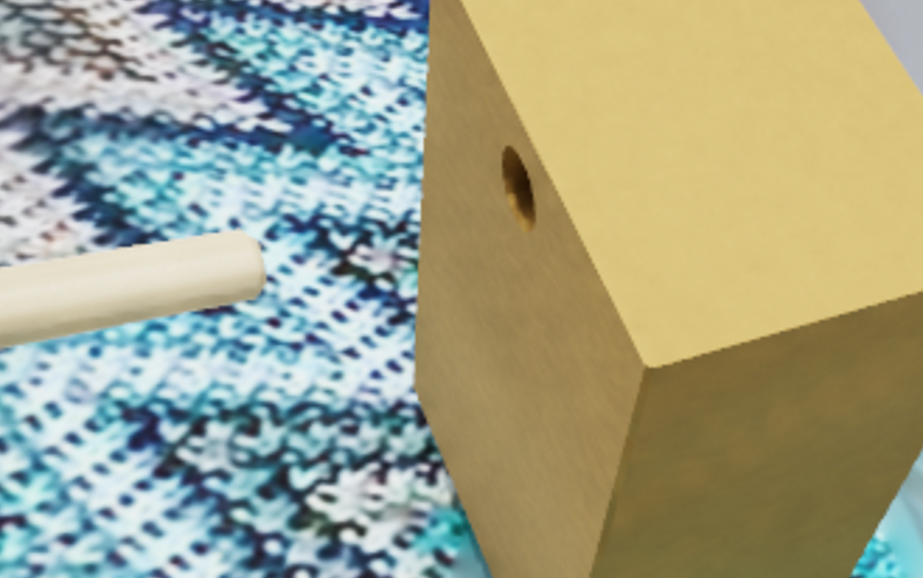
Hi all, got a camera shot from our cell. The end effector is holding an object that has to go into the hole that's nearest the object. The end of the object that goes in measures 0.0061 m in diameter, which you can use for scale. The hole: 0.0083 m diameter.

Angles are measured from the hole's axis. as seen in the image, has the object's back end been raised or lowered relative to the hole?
it's been raised.
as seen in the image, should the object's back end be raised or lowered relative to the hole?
it should be lowered.
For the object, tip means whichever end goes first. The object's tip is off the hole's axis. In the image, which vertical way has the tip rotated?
Down
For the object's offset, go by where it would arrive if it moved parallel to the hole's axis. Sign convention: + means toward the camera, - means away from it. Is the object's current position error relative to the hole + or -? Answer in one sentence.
The error is +.
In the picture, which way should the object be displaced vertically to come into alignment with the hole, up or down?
Up
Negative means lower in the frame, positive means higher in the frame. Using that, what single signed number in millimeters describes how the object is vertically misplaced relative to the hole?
-1.3 mm
